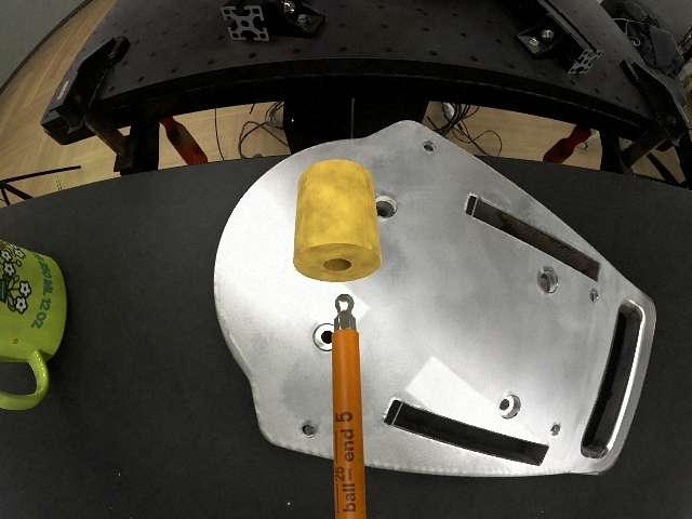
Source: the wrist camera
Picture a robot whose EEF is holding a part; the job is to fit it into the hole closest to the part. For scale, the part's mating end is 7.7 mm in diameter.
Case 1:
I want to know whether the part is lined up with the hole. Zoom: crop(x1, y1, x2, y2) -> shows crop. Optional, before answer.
crop(230, 240, 410, 420)
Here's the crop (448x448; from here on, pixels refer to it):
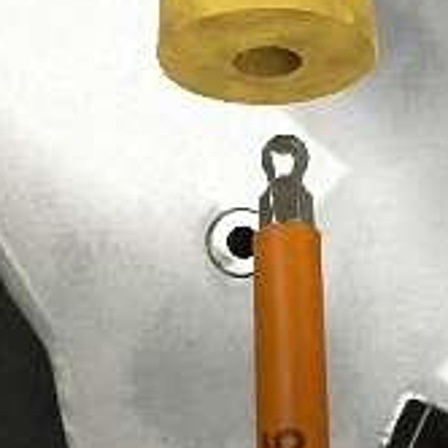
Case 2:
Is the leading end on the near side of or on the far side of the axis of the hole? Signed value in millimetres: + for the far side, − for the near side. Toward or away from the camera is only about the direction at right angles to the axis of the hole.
0
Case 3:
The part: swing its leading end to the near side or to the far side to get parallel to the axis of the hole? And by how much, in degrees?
Near side, 5 degrees
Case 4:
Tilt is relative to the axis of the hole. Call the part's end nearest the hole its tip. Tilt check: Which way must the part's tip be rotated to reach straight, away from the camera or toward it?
The tip must be rotated 5° toward the camera.
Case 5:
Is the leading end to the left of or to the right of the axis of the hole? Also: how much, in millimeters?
Right, 2 mm
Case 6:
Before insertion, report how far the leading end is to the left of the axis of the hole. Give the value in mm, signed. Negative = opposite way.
-2
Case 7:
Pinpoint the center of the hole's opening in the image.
(267, 62)
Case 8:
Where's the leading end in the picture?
(284, 140)
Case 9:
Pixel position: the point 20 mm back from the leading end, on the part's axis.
(289, 302)
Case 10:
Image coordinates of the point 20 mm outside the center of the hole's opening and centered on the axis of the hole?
(270, 217)
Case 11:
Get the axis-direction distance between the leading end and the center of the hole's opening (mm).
10 mm
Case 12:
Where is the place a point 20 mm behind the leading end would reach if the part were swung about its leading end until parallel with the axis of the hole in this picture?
(289, 305)
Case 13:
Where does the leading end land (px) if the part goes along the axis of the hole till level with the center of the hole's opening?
(282, 63)
